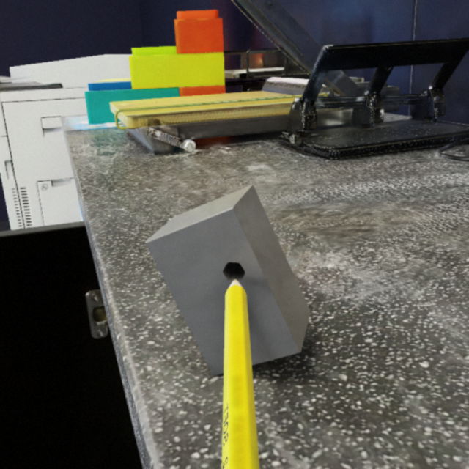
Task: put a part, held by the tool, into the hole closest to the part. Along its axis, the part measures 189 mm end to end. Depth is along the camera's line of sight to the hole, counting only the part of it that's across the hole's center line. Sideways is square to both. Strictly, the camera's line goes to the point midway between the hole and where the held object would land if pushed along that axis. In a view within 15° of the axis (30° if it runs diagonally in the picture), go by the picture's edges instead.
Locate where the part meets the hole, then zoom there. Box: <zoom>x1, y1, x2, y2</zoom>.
<zoom>180, 240, 280, 340</zoom>
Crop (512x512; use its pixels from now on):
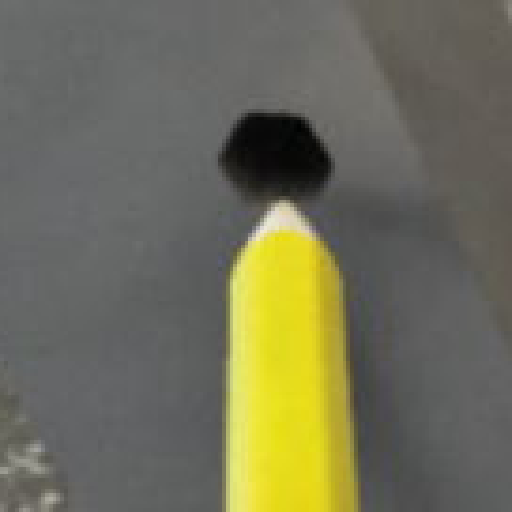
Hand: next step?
Swing the part's tail end 12° left and 9° away from the camera, pivoting on its leading end. Shift the part 1.8 mm left and 1.8 mm towards the camera. Then push it straight in.
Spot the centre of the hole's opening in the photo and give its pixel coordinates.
(275, 163)
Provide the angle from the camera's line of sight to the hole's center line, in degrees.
28°
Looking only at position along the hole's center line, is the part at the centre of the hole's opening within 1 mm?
Yes
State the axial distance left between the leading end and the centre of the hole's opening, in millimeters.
0.5 mm
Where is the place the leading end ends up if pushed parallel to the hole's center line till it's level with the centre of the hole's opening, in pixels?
(285, 194)
